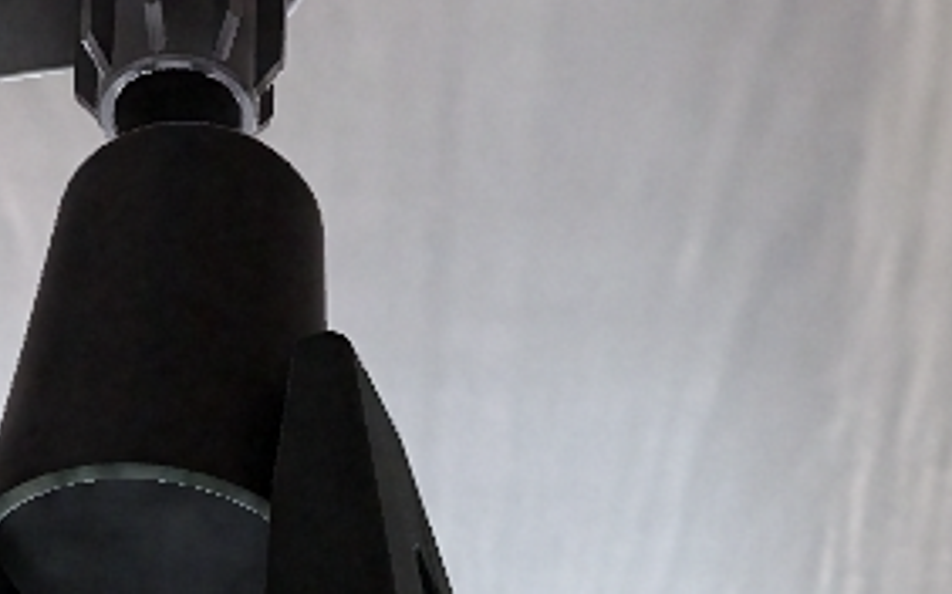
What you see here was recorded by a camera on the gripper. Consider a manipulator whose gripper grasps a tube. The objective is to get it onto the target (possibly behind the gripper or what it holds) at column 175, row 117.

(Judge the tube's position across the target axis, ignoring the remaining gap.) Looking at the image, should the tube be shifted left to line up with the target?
Yes
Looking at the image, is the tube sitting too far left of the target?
No
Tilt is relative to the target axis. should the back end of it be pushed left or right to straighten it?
right
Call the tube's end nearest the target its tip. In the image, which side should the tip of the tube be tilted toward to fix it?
Left
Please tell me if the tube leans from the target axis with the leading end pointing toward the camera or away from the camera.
Away
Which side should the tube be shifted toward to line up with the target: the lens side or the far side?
the lens side
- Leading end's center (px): (192, 219)
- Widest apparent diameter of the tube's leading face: 264 px
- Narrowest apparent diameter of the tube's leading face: 204 px
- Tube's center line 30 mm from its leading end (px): (159, 496)
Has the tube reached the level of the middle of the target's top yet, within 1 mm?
No
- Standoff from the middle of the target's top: 8 mm
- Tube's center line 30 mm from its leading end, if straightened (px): (180, 532)
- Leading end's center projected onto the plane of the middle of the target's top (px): (194, 149)
